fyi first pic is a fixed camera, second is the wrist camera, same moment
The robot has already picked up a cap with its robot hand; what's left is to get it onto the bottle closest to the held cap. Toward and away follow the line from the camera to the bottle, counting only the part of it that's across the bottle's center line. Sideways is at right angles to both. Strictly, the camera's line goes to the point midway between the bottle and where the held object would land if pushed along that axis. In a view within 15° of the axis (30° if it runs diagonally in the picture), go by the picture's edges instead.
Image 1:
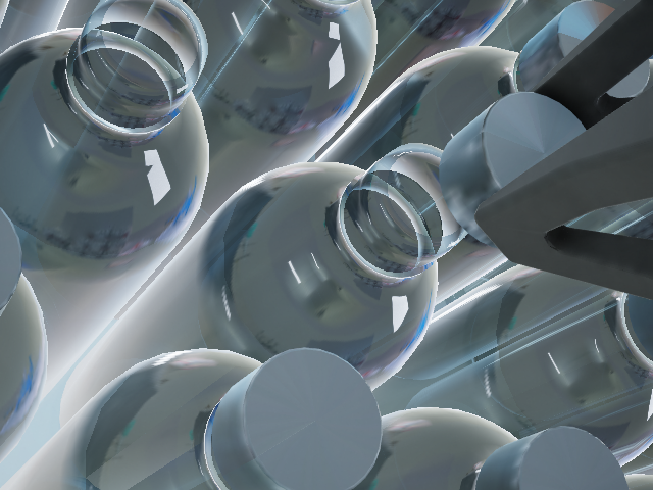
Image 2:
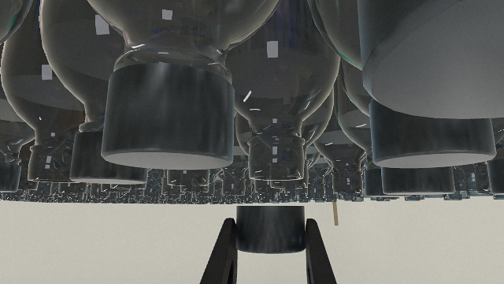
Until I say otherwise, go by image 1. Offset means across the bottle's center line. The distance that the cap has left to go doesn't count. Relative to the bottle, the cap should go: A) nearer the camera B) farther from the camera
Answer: A

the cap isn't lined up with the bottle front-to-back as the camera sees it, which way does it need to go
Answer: forward, toward the camera

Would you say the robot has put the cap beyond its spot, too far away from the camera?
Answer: Yes

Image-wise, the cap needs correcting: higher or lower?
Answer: Higher

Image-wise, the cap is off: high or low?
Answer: Low

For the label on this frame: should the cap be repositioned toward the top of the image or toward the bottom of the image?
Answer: Top
